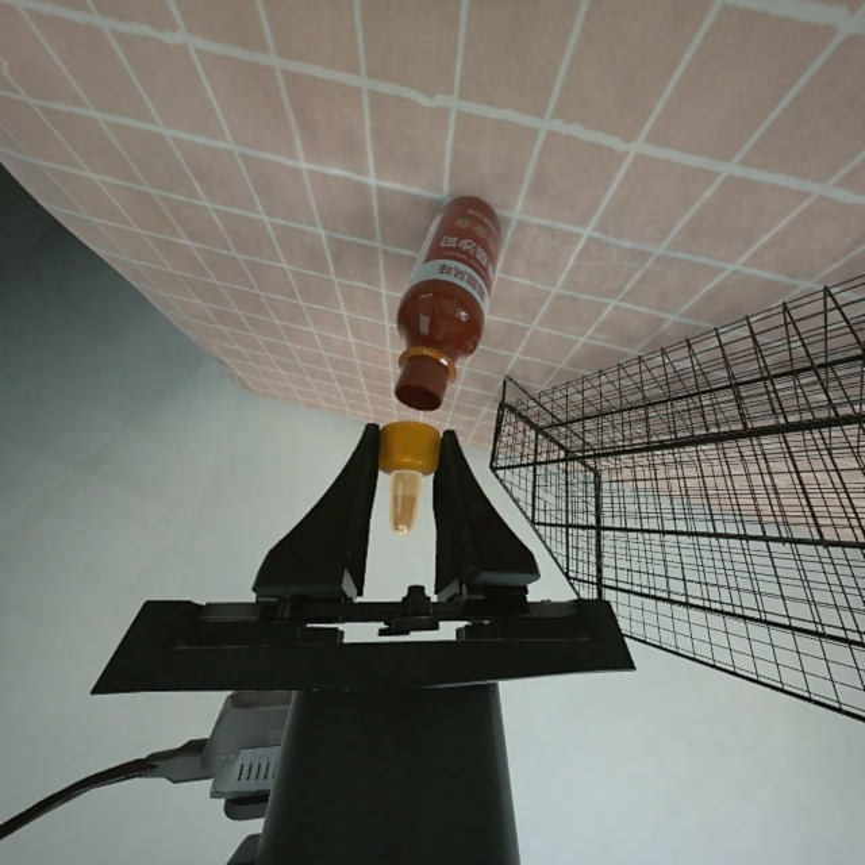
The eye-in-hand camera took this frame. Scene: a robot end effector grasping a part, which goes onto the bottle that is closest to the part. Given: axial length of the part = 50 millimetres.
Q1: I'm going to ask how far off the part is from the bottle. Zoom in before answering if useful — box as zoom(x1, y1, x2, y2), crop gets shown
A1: zoom(290, 320, 560, 590)
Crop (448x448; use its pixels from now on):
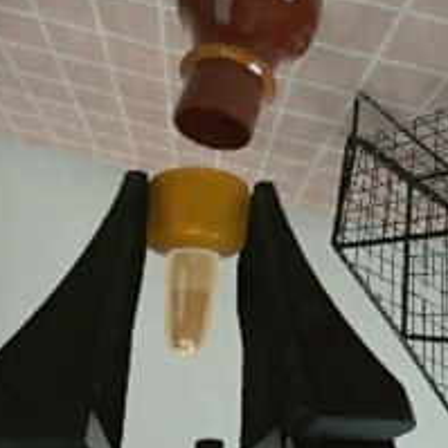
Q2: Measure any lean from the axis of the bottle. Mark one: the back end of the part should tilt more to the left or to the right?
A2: left
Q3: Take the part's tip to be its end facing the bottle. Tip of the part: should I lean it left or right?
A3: Right.
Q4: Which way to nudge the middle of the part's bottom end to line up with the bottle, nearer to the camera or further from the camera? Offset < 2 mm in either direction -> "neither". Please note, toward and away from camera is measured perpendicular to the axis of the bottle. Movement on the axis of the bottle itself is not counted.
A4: nearer
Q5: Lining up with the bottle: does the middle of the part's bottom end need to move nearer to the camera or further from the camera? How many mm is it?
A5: 16 mm nearer
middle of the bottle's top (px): (211,129)
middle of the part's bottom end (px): (199,188)
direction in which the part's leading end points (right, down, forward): [0.02, -0.91, 0.41]
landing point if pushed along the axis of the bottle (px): (209,155)
